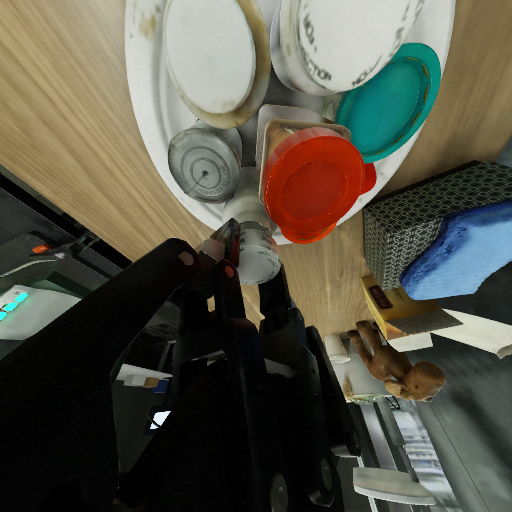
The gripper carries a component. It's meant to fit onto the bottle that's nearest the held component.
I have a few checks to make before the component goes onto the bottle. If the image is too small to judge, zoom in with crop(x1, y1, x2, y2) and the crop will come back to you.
crop(200, 190, 300, 290)
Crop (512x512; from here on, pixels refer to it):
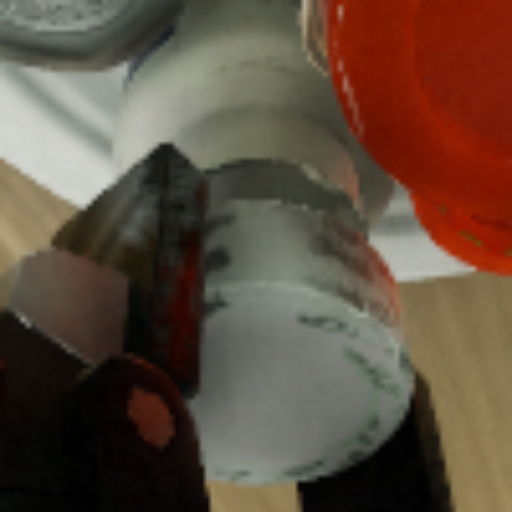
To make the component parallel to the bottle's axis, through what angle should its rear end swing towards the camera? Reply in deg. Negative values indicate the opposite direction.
1
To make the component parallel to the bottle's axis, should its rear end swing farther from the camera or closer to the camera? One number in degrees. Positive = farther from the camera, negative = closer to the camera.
-1
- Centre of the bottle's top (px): [258, 250]
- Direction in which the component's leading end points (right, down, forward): [-0.01, -0.74, 0.68]
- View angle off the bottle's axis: 40 degrees
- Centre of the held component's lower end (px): [259, 303]
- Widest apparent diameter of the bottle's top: 220 px
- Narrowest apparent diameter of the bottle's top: 169 px
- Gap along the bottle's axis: 7.9 mm
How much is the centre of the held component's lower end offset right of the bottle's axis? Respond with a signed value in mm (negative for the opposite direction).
0.0
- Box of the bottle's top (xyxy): [147, 158, 367, 327]
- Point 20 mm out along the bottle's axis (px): [259, 354]
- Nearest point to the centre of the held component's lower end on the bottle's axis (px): [258, 288]
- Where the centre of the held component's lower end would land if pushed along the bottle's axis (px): [259, 265]
